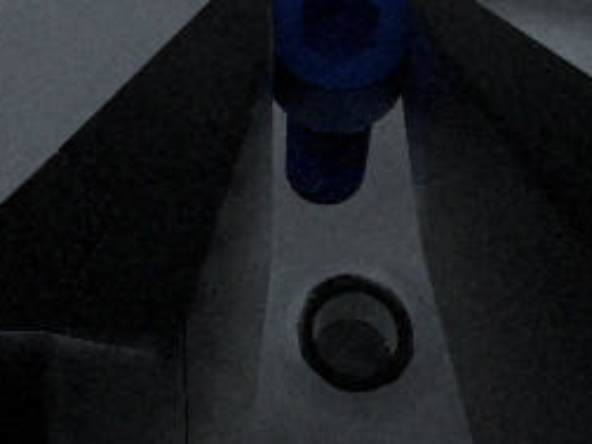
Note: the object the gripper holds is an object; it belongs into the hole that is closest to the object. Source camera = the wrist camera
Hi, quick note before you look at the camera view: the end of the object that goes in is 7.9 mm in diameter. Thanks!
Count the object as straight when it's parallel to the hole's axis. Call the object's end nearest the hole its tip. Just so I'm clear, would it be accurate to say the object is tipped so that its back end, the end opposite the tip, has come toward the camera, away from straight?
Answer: Yes

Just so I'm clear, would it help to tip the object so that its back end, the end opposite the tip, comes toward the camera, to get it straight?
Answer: No

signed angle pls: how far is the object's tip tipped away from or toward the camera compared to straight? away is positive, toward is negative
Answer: +1.6°

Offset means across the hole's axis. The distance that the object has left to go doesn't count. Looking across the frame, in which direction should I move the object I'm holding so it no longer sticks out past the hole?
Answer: To the right.

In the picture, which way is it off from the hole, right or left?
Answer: left

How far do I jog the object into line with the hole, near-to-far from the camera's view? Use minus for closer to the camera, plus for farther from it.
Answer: -6.6 mm

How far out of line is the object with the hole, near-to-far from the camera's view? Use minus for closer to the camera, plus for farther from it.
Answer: +6.6 mm

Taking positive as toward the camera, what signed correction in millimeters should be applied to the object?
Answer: +6.6 mm
